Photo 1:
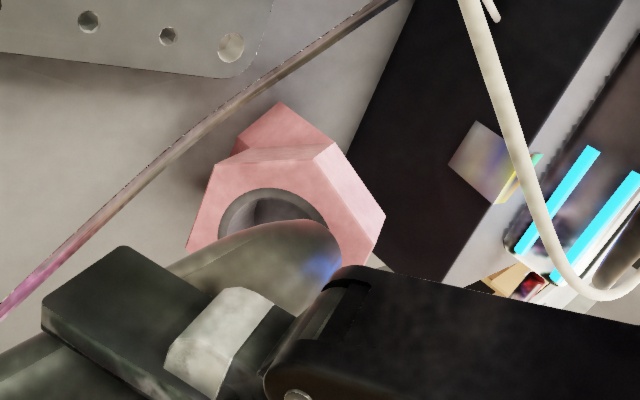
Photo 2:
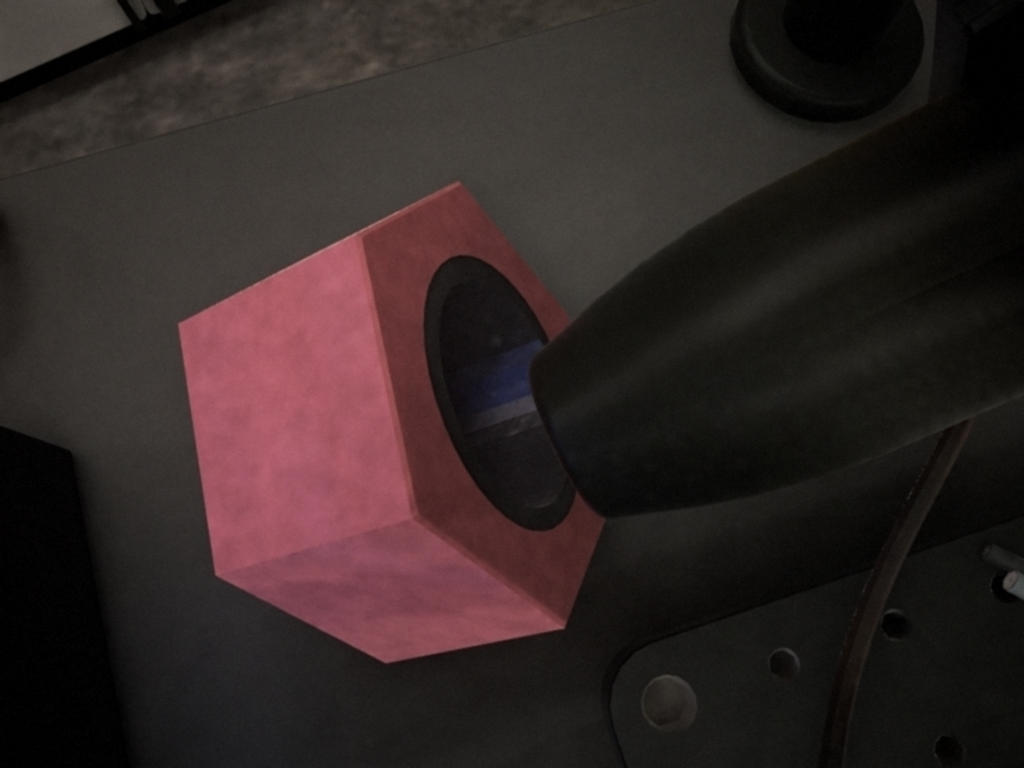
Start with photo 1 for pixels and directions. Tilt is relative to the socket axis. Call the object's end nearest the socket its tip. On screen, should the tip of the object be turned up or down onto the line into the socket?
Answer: down
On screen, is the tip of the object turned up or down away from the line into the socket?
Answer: up
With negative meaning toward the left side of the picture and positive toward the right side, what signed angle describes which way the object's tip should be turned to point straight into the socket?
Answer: -16.6°
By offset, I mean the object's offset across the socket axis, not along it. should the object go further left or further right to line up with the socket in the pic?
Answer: further left
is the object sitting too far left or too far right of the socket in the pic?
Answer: too far right
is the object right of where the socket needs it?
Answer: yes
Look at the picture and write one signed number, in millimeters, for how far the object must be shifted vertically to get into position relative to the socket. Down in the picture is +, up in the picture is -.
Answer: +6.0 mm
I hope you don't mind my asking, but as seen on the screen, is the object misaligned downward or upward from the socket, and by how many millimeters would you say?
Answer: Upward, 6.0 mm
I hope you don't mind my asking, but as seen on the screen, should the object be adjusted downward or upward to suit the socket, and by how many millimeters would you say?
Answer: Downward, 6.0 mm
